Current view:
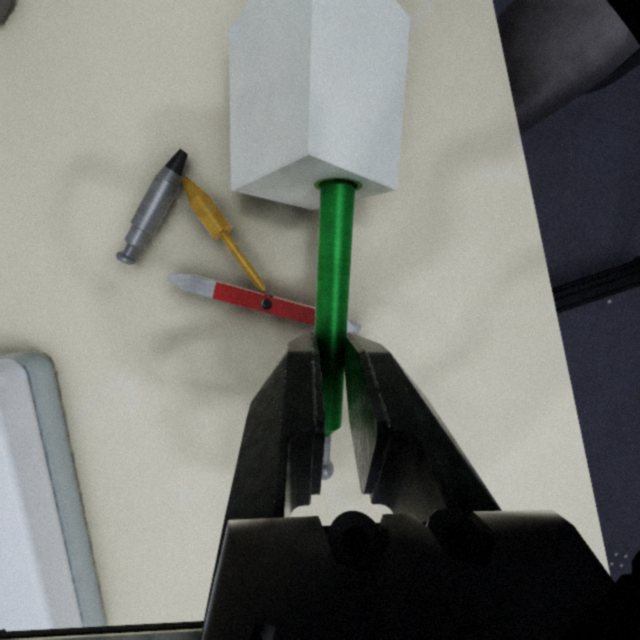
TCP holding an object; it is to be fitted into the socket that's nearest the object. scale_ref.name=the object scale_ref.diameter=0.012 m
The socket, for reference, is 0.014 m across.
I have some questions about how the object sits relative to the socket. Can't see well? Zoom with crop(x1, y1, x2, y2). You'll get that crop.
crop(240, 120, 410, 290)
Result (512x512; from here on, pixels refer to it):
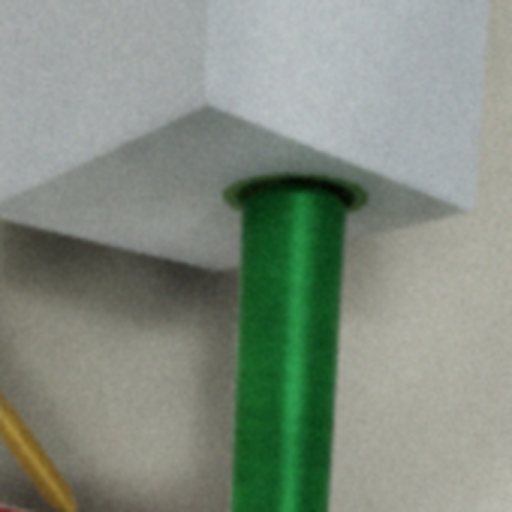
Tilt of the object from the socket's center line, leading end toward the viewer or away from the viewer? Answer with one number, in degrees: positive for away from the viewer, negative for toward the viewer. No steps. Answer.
1
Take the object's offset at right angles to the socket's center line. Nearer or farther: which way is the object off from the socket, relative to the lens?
Nearer
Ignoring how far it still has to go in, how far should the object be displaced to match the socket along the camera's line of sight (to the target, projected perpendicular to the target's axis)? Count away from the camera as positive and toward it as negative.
+2.6 mm
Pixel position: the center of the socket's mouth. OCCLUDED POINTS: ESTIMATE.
(295, 198)
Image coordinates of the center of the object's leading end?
(294, 200)
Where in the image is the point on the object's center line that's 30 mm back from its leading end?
(281, 465)
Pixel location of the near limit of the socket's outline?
(296, 177)
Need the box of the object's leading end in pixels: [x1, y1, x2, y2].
[242, 181, 346, 216]
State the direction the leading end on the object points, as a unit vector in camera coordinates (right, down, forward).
[0.04, -0.99, -0.14]
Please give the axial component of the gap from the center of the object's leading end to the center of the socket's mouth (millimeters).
1.0 mm
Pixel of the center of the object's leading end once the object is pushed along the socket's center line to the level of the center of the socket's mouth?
(294, 191)
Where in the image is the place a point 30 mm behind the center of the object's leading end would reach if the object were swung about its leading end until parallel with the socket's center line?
(283, 465)
